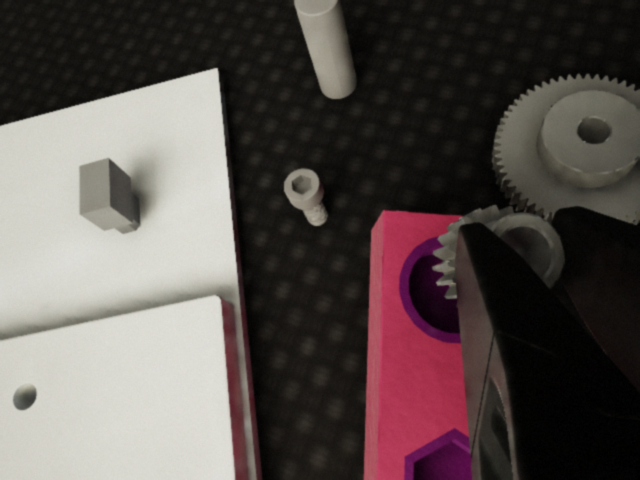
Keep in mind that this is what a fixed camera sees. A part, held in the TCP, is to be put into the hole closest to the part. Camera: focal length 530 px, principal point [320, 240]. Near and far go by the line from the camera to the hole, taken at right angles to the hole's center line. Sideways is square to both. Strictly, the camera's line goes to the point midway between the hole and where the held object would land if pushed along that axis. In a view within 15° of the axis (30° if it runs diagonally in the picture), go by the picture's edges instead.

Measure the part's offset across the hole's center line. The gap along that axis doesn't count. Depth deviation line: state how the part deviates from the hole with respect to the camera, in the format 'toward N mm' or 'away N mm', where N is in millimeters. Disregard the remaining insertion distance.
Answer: toward 3.5 mm

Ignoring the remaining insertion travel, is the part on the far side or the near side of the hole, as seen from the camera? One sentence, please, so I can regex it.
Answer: It is on the near side.
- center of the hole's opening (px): [453, 287]
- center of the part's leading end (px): [481, 264]
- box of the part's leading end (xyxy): [432, 214, 530, 315]
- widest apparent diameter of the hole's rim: 92 px
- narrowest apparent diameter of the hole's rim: 84 px
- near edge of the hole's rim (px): [415, 309]
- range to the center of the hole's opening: 15.4 cm
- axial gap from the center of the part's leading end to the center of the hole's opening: 32.0 mm
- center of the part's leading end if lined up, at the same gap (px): [498, 263]
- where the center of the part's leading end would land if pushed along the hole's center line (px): [439, 288]
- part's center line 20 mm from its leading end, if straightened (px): [521, 241]
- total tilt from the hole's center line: 7 degrees
